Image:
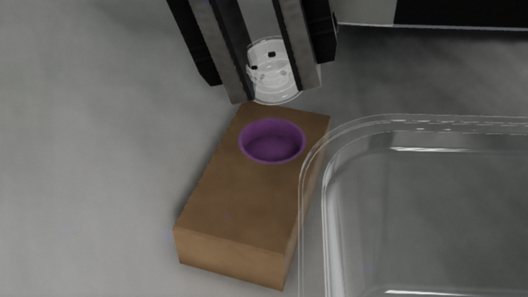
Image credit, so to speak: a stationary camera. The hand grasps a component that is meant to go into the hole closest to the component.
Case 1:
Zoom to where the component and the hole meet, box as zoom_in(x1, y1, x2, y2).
zoom_in(200, 30, 380, 210)
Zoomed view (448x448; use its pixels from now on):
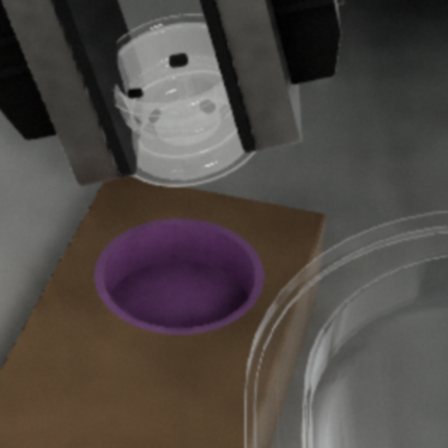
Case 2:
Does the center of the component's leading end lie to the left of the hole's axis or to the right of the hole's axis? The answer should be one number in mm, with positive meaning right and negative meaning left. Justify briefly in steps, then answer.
Bottom at x=191, y=138, hole at x=179, y=273
Gap along the axis ≈ 25.9 mm
Pushed straight in, it lands at x=189, y=291
Its miss has a component of 10.4 px right
Scale that way ≈ 7.21 px/mm
Offset = 10.4 / 7.21 = 1.4 mm
Answer: 1.4
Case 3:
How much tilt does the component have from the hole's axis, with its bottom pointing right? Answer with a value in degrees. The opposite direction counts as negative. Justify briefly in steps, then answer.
Bottom at x=191, y=138
10 mm back along its center line: x=176, y=72
If it were straight, that would be at x=192, y=69
The difference has a component of 16.5 px left
At about 8.51 px/mm, that's 16.5 / 8.51 = 1.9 mm
Its tail end leans asin(1.9 / 10) = 11° that way, so its bottom points right
Answer: 11
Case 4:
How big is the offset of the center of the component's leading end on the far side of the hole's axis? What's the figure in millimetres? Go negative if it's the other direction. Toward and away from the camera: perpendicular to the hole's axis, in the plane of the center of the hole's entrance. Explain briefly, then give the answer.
Bottom at x=191, y=138, hole at x=179, y=273
Gap along the axis ≈ 25.9 mm
Pushed straight in, it lands at x=189, y=291
Its miss has a component of 17.2 px to the near side
Scale that way ≈ 4.96 px/mm
Offset = 17.2 / 4.96 = 3.5 mm
Answer: -3.5
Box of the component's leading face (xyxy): [115, 88, 269, 191]
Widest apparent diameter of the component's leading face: 157 px
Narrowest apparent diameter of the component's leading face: 99 px
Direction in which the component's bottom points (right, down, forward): [0.20, 0.67, 0.71]
